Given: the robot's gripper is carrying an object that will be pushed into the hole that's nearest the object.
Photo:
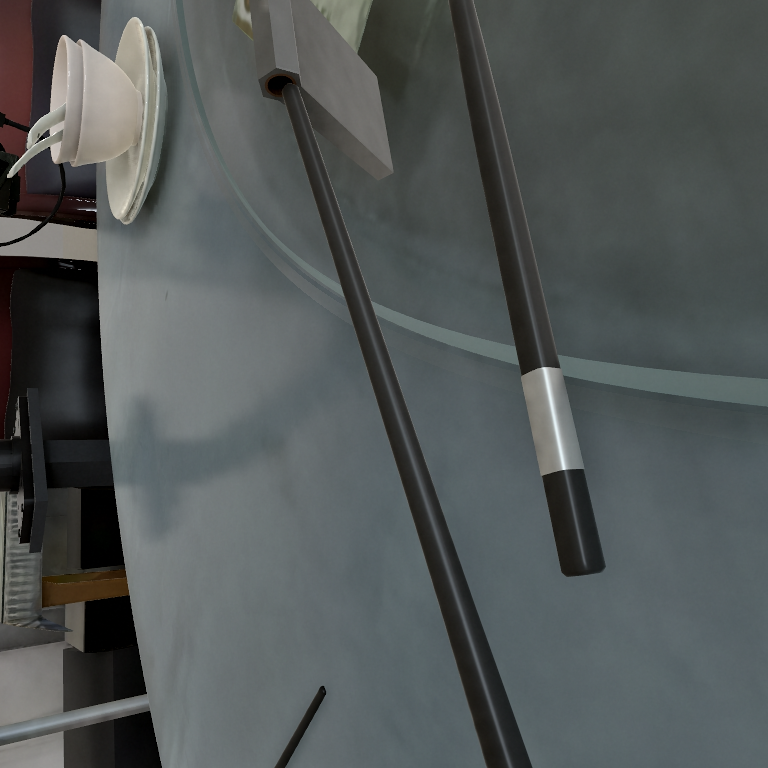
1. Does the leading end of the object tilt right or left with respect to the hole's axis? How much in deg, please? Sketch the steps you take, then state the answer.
Leading end at (289, 87)
50 mm back along its center line: (344, 257)
If it were straight, that would be at (311, 266)
The difference has a component of 33.1 px right
At about 4.41 px/mm, that's 33.1 / 4.41 = 7.5 mm
Its rear end leans asin(7.5 / 50) = 9° that way, so its leading end points left
Answer: 9° left
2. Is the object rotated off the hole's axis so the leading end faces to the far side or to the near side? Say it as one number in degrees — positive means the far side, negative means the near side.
2
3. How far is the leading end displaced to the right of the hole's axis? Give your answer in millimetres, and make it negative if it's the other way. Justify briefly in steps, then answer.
Leading end at (289, 87), hole at (280, 85)
Gap along the axis ≈ 1.1 mm
Pushed straight in, it lands at (288, 84)
Its miss has a component of 8.3 px right
Scale that way ≈ 4.01 px/mm
Offset = 8.3 / 4.01 = 2.1 mm
Answer: 2.1
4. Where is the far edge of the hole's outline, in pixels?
(282, 95)
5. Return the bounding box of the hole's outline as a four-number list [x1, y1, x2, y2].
[267, 75, 293, 95]
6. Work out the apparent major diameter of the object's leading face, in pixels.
17
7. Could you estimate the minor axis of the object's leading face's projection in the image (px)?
13
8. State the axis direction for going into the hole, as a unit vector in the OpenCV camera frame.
[-0.15, -0.95, 0.29]
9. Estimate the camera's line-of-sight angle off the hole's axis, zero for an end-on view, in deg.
47
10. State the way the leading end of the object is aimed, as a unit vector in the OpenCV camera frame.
[-0.29, -0.91, 0.30]
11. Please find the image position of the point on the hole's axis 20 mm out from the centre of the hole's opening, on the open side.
(288, 152)
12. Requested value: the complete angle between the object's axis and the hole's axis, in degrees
9
